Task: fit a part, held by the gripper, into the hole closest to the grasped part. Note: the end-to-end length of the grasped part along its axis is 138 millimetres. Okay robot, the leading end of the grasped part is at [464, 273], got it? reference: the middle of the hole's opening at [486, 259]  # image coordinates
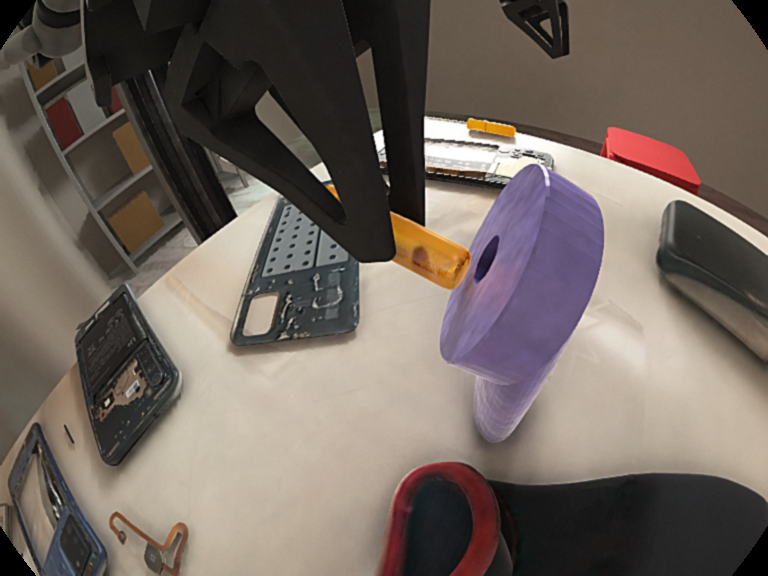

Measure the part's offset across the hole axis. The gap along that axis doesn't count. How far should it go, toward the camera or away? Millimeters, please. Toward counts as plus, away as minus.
+6 mm
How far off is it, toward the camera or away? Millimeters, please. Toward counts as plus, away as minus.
-6 mm
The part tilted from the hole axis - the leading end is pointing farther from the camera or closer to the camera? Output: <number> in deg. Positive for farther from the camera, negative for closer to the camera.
-23
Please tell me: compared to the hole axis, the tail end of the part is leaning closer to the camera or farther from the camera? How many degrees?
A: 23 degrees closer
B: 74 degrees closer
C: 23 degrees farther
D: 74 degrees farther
C
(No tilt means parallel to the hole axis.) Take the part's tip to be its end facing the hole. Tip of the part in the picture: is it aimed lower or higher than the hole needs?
lower
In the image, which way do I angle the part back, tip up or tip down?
Tip up
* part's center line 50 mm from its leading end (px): [331, 207]
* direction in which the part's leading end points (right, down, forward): [0.79, 0.47, -0.39]
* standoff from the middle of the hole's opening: 2 mm
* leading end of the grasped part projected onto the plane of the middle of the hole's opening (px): [471, 276]
